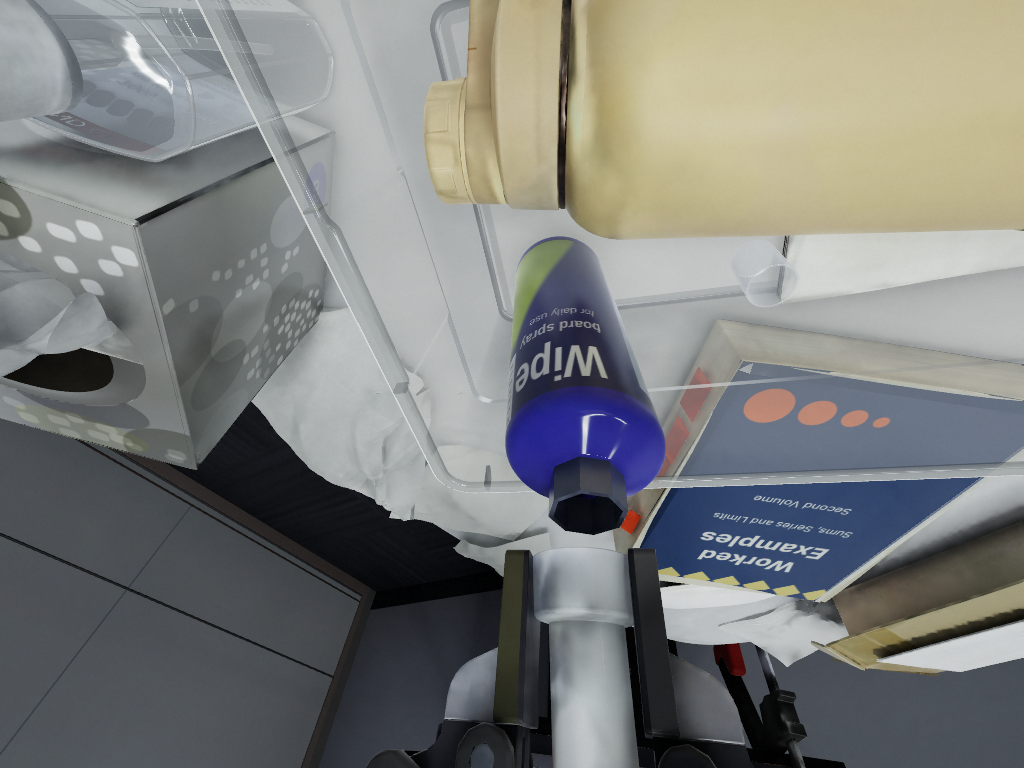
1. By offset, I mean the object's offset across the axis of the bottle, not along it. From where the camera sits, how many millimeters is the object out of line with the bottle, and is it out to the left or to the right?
1.9 mm, to the left
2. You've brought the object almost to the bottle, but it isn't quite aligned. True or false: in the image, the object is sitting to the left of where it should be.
True
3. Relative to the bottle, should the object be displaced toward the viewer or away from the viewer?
Toward the viewer
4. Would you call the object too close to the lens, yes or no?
No
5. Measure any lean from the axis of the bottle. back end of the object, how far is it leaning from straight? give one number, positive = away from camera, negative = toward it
+13°
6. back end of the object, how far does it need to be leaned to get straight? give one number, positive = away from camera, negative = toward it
-13°
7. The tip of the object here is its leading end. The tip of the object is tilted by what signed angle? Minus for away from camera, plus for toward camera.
+13°
